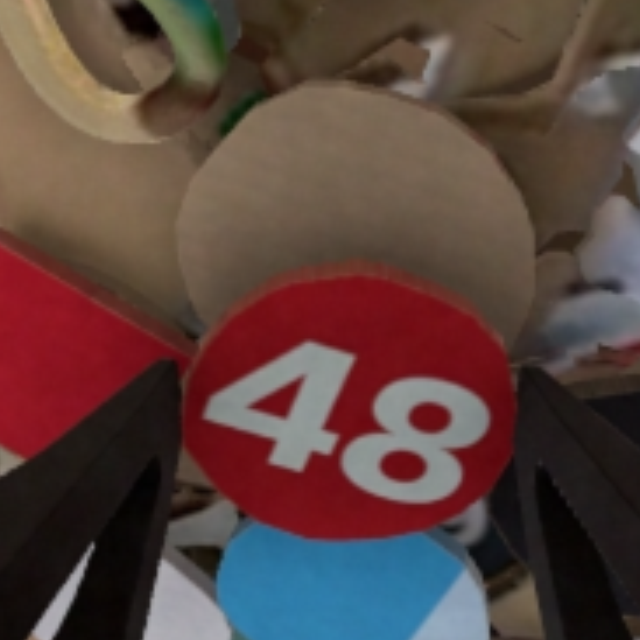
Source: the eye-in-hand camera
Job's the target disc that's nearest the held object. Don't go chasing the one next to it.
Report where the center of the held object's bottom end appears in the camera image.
[346, 406]
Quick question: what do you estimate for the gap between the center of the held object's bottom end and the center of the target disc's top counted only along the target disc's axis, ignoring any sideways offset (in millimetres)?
7.9 mm
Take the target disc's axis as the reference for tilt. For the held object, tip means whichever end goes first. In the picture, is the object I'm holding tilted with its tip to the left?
Yes
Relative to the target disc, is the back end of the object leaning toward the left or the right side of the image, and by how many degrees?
Toward the right side, 9 degrees
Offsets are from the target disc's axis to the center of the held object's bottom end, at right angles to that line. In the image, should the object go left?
Yes
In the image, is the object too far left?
No
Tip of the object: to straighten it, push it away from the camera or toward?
Toward
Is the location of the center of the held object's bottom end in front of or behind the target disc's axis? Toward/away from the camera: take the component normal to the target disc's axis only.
Behind
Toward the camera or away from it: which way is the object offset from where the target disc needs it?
Away
